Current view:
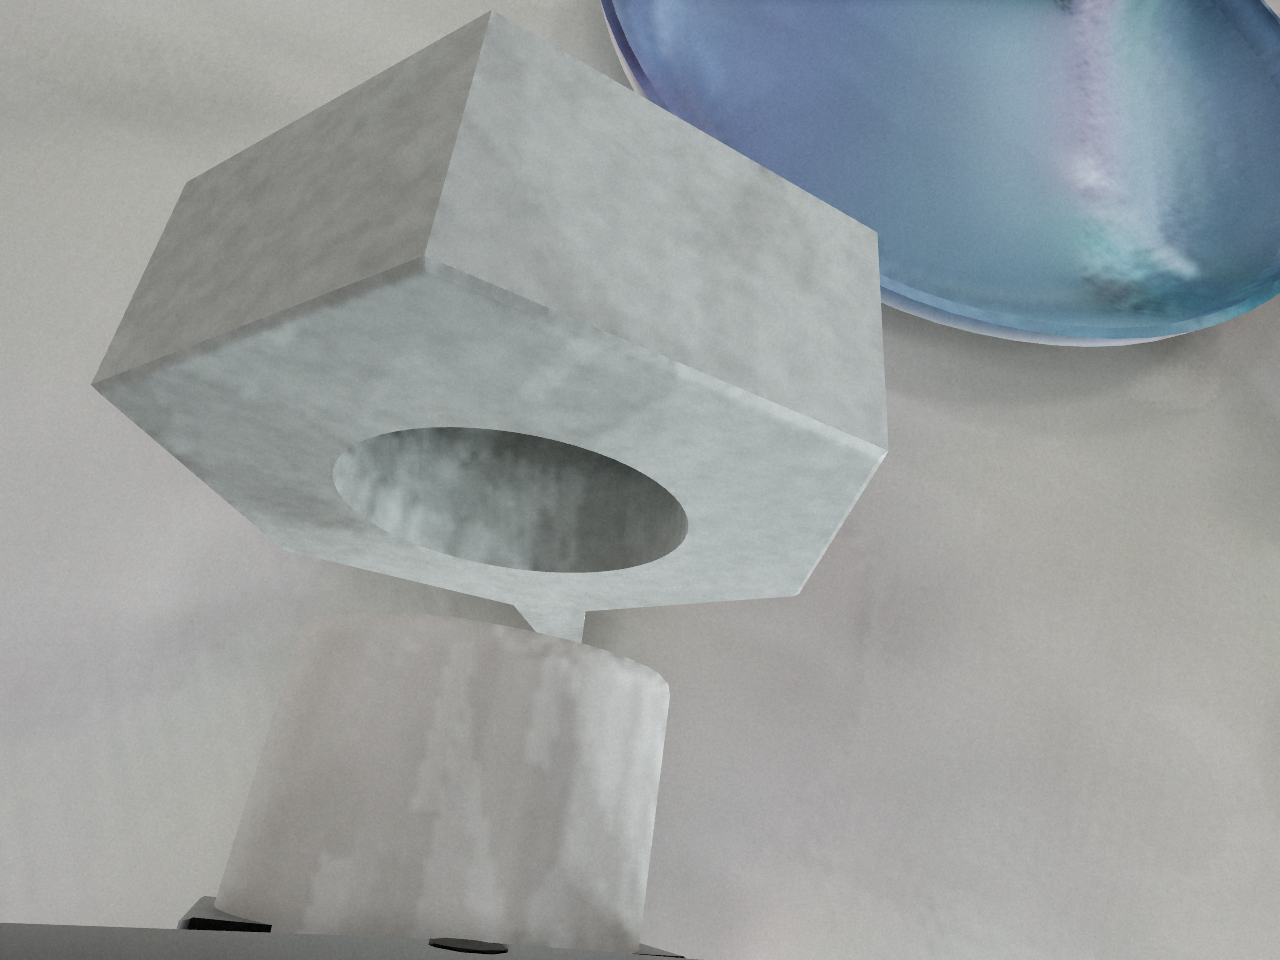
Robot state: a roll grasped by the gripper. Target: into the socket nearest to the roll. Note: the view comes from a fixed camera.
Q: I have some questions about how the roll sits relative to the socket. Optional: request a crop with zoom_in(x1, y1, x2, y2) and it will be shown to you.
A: zoom_in(150, 270, 840, 960)
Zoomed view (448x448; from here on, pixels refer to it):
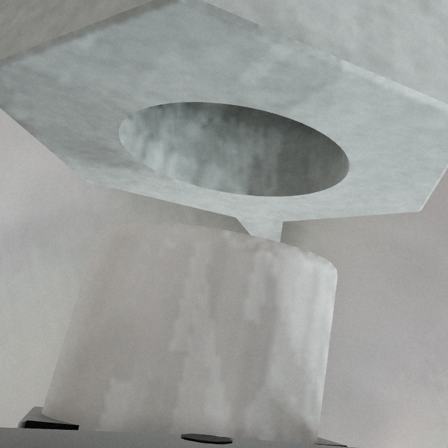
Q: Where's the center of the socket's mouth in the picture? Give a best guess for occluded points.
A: (236,158)
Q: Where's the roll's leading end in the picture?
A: (222,249)
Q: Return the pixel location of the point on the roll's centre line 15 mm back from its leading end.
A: (203,342)
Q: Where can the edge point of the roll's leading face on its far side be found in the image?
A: (220,263)
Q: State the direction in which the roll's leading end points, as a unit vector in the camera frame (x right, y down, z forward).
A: [0.14, -0.91, 0.38]
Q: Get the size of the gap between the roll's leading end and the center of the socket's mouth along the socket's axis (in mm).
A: 17.1 mm
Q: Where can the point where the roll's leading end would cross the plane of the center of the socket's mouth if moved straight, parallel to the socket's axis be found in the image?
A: (238,158)
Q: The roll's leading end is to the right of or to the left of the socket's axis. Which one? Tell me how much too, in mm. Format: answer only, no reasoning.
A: right, 0.4 mm
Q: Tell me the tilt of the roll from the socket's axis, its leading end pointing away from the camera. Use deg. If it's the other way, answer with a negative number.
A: -3
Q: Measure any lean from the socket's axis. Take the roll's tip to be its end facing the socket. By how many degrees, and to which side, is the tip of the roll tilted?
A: 2° to the right
